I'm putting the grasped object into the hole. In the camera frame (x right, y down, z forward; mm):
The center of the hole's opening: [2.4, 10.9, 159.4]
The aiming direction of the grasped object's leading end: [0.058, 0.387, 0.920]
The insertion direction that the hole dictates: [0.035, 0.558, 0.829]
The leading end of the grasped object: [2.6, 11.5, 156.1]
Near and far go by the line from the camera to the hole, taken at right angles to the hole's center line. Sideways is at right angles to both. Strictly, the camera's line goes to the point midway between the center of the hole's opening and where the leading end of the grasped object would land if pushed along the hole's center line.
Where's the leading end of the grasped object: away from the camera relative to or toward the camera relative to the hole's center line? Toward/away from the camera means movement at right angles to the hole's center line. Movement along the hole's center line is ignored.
Toward
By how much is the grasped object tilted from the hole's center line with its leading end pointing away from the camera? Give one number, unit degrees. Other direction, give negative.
11
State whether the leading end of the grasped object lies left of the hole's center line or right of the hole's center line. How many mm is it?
0 mm
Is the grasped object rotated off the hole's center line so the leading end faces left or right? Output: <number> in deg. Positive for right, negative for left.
2
